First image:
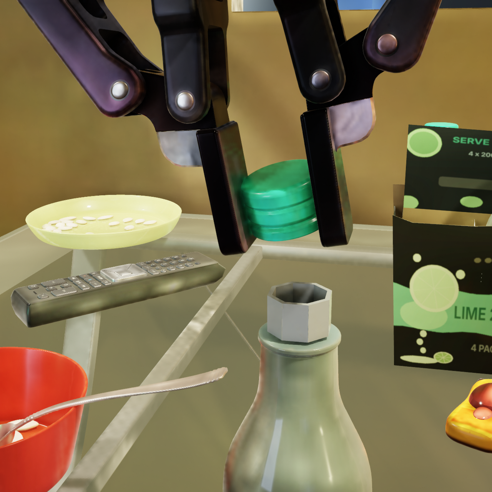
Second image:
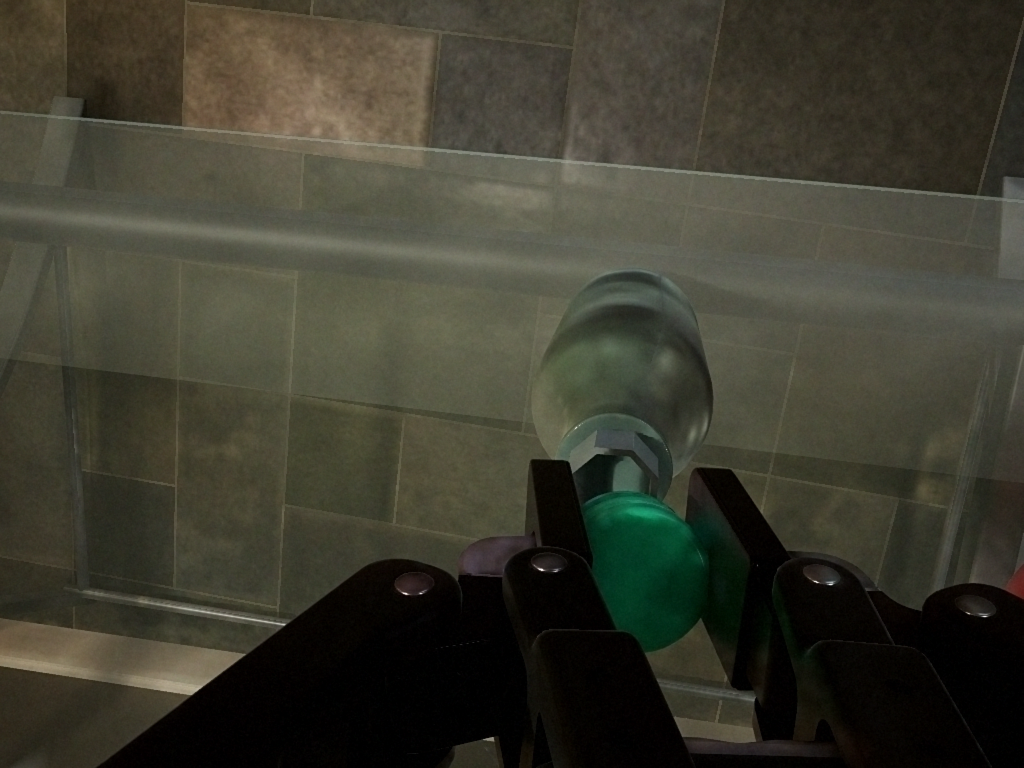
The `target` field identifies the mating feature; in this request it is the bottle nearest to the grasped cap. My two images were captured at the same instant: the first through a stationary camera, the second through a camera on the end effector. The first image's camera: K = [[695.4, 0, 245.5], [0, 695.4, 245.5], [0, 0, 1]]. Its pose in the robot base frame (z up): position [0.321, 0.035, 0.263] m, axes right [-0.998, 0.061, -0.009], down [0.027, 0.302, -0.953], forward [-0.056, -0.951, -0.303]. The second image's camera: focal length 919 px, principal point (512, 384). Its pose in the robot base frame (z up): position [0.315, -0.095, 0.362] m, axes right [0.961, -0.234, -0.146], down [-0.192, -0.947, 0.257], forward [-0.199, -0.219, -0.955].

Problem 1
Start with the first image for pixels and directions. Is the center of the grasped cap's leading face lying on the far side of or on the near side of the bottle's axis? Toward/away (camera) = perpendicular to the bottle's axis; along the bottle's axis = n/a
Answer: Far side

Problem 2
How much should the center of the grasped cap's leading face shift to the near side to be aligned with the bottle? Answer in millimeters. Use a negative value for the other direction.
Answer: +4.6

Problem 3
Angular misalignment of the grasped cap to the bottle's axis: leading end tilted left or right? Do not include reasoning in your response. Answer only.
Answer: Right

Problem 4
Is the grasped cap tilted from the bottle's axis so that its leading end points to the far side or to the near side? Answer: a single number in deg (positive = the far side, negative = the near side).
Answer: +9

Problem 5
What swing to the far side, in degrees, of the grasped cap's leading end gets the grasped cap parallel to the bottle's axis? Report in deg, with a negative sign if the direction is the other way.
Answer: -9

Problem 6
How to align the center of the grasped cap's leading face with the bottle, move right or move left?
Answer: Right

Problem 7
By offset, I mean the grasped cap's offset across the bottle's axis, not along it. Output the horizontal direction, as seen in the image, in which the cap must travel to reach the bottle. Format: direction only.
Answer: right
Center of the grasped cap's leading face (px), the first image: (292, 221)
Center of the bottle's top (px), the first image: (300, 292)
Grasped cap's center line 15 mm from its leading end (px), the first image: (280, 176)
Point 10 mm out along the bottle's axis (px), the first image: (300, 261)
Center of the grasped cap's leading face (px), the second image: (622, 558)
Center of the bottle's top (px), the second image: (610, 492)
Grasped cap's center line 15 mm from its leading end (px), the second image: (639, 582)
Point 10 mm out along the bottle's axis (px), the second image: (608, 511)
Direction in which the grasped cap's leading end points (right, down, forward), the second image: [-0.07, -0.08, 0.99]
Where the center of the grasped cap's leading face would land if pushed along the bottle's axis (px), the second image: (625, 513)
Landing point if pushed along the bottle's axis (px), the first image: (291, 287)
